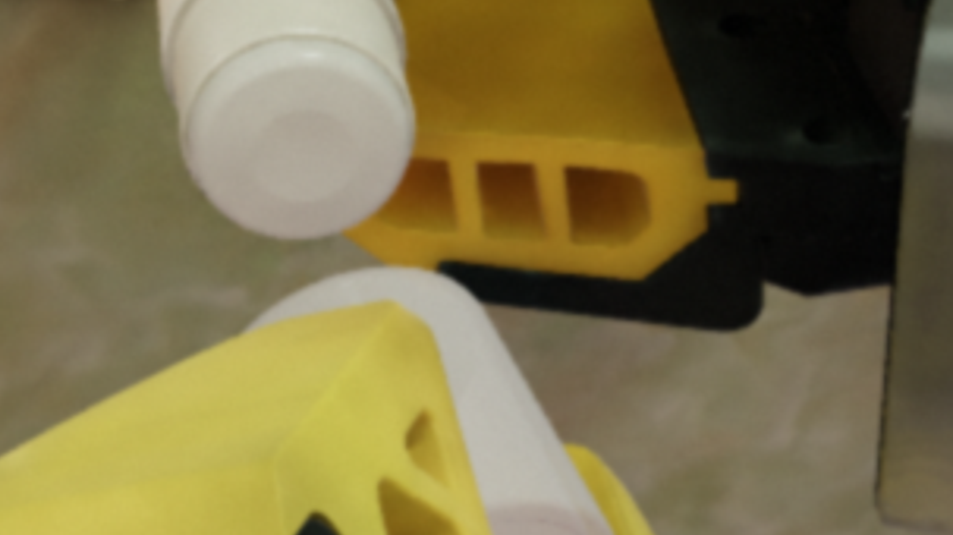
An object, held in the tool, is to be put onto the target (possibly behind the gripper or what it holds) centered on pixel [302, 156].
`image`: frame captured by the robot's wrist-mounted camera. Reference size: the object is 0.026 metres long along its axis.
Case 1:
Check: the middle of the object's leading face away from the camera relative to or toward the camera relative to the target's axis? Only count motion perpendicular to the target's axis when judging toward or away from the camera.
Away
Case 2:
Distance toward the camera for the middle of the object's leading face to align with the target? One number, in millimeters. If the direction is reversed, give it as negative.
+9.1
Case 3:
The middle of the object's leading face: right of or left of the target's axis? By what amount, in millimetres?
Right, 1.1 mm
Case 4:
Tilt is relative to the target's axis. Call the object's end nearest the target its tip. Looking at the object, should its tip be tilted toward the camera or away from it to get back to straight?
away
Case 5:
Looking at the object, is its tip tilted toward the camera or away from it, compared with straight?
toward
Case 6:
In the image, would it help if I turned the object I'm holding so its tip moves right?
Yes
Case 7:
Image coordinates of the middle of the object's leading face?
[352, 378]
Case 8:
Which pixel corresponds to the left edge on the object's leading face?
[208, 424]
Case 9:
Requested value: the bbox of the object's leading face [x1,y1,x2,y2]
[207, 264, 489, 479]
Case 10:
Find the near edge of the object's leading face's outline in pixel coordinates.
[339, 271]
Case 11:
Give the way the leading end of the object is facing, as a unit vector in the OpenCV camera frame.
[-0.38, -0.67, 0.63]
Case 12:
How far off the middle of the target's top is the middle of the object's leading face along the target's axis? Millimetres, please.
22.3 mm
